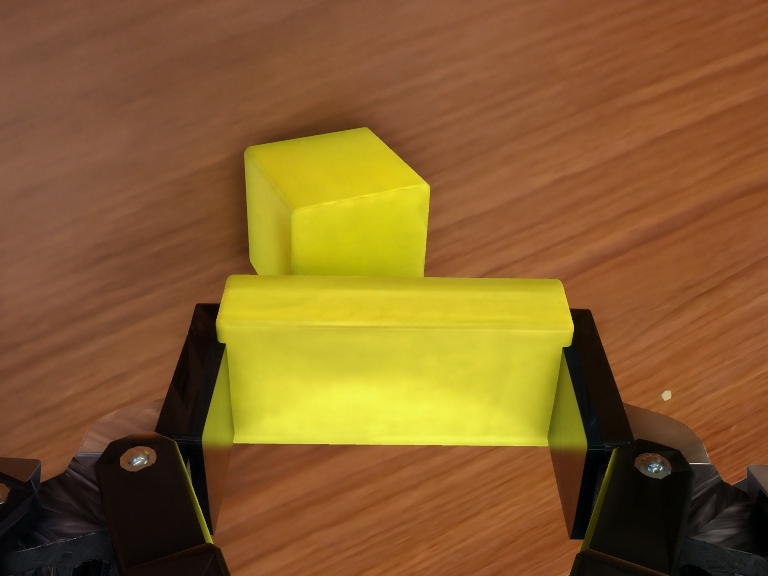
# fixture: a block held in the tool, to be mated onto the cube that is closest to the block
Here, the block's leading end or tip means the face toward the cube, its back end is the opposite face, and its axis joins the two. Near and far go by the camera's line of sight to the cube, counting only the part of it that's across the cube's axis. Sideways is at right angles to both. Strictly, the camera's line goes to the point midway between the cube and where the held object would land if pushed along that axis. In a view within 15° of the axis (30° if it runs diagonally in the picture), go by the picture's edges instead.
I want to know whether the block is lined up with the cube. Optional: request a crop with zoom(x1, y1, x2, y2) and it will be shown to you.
zoom(130, 120, 580, 570)
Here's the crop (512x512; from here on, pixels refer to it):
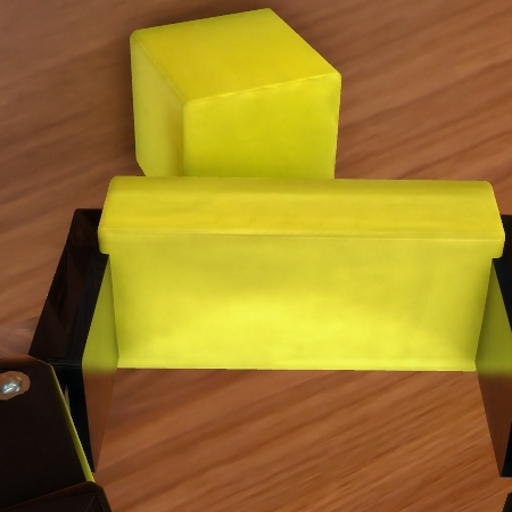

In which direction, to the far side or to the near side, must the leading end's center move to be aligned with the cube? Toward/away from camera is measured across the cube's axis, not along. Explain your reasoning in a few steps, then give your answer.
Leading end at (299, 246), cube at (263, 161)
Gap along the axis ≈ 14.0 mm
Pushed straight on, it lands at (265, 203)
Its miss has a component of 34.4 px to the far side
Scale that way ≈ 4.4 px/mm
Offset = 34.4 / 4.4 = 7.8 mm
So: near side

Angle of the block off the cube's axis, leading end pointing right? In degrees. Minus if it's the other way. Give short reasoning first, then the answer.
Leading end at (299, 246)
10 mm back along its center line: (300, 286)
If it were straight, that would be at (326, 281)
The difference has a component of 23.2 px left
At about 6.3 px/mm, that's 23.2 / 6.3 = 3.7 mm
Its back end leans asin(3.7 / 10) = 22° that way, so its leading end points right
So: 22

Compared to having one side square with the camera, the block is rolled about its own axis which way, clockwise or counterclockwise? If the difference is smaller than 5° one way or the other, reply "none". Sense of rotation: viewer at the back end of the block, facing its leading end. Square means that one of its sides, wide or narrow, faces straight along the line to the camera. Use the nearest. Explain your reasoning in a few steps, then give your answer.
Across its leading end, its midline runs from (117, 244) to (480, 249)
Square to the camera, that would run from (118, 250) to (481, 243)
So it's rolled about 2° clockwise
So: none
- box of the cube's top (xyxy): [178, 69, 343, 249]
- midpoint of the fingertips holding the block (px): (299, 244)
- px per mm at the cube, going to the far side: 4.5
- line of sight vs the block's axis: 38°
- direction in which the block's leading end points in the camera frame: [0.00, -0.58, 0.82]
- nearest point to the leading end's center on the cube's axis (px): (298, 203)
